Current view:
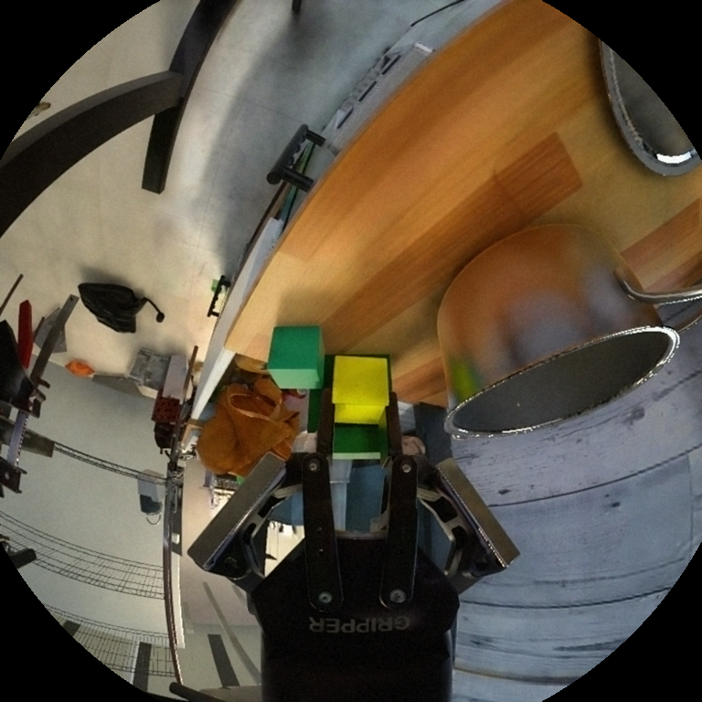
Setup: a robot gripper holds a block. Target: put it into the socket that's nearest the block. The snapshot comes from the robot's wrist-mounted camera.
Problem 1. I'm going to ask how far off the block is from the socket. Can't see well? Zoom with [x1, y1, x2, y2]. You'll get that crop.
[310, 360, 410, 460]
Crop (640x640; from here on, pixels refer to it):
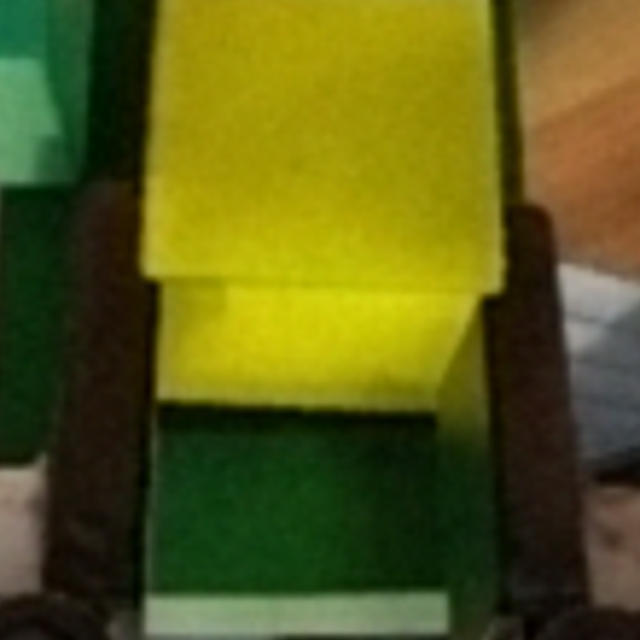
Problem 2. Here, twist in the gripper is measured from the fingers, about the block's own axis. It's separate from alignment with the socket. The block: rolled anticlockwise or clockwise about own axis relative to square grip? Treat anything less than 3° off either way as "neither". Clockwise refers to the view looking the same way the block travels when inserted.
neither
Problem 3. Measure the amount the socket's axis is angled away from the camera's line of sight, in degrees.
19°
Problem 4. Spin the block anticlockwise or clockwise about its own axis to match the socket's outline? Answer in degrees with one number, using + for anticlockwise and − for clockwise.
2
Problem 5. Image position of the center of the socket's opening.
(297, 284)
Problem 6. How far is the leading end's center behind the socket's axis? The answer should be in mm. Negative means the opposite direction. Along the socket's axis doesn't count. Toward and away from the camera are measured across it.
-0.6
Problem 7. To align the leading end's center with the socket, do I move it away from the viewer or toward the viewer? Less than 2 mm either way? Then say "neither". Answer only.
neither
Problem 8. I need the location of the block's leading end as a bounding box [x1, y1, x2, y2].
[136, 127, 446, 414]
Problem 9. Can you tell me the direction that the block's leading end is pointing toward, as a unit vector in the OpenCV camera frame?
[-0.07, 0.57, 0.82]
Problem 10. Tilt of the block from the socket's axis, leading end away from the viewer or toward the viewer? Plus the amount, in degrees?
toward, 4°
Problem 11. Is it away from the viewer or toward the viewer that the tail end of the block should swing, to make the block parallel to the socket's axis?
toward
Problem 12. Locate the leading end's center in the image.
(294, 267)
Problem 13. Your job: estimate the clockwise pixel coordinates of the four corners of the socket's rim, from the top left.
(150, 145), (442, 143), (455, 428), (143, 431)
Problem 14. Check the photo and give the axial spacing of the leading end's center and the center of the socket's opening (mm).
6.7 mm
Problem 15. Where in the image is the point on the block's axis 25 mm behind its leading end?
(320, 146)
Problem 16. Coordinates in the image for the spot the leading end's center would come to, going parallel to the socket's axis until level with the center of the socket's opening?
(294, 289)
